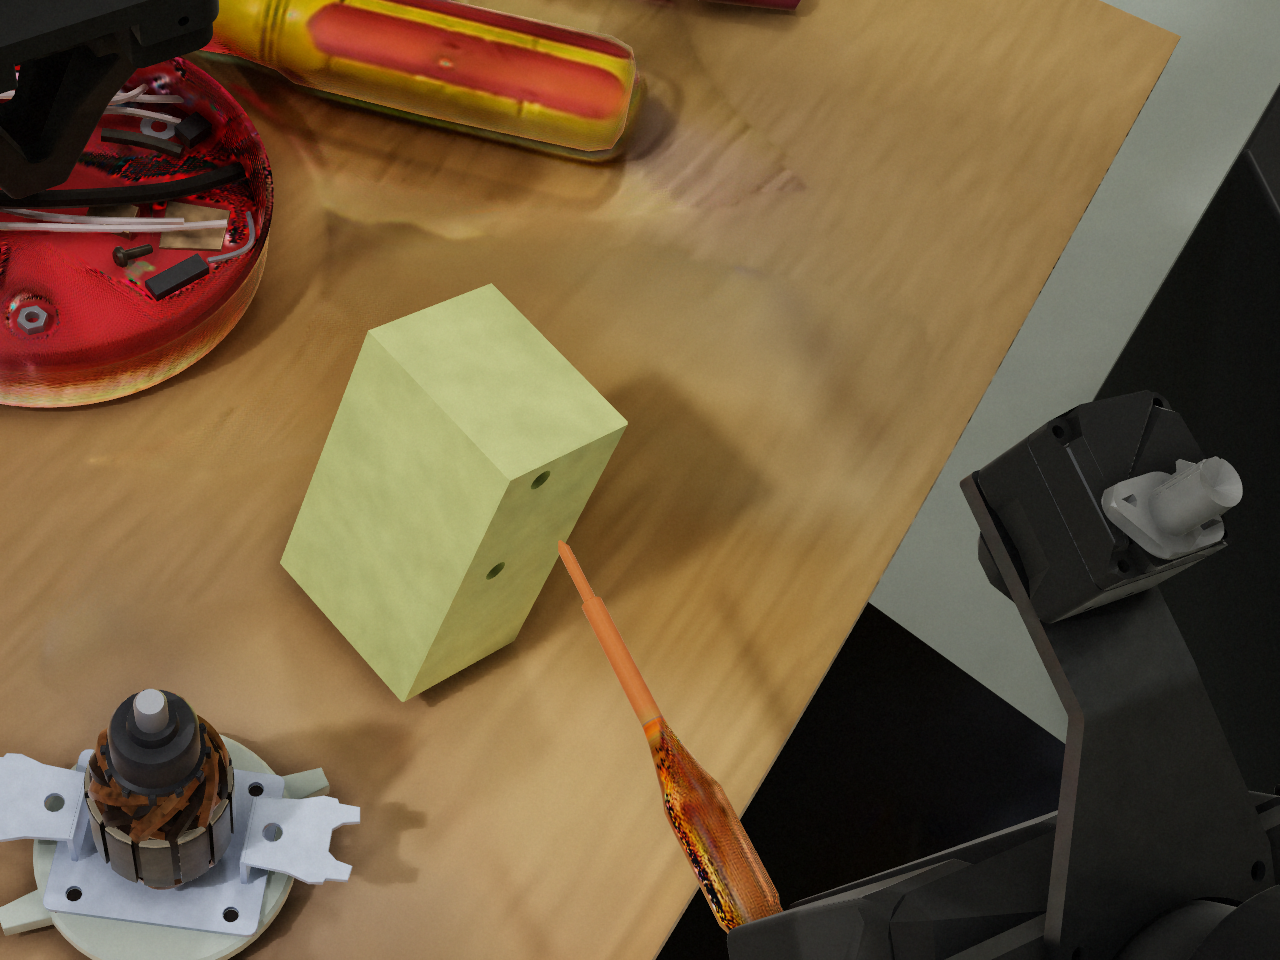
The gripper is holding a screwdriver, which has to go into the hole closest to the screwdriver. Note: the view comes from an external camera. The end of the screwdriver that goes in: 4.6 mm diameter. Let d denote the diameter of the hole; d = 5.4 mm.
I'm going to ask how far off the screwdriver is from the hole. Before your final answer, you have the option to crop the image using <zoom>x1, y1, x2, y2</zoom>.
<zoom>490, 410, 730, 650</zoom>
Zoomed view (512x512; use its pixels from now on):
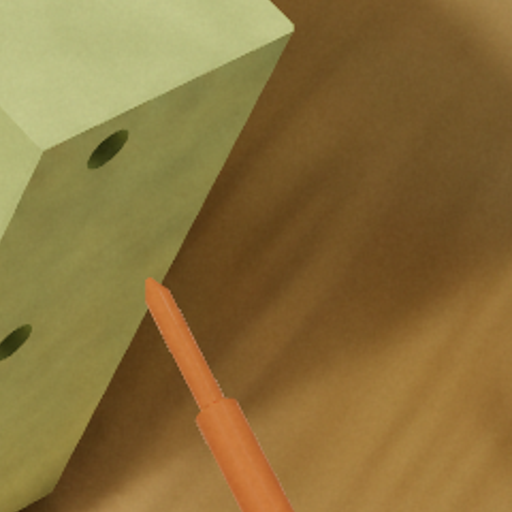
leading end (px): [148, 279]
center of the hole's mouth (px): [107, 149]
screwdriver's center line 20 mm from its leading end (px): [238, 455]
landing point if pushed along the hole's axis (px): [72, 198]
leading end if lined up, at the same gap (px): [184, 230]
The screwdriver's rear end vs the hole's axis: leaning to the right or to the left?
left
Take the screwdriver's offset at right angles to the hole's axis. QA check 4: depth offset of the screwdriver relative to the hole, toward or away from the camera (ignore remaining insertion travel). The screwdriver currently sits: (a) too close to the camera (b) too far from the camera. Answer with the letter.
b
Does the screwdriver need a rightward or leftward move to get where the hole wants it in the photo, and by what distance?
Rightward, 5.8 mm
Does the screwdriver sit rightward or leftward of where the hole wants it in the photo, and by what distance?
Leftward, 5.8 mm
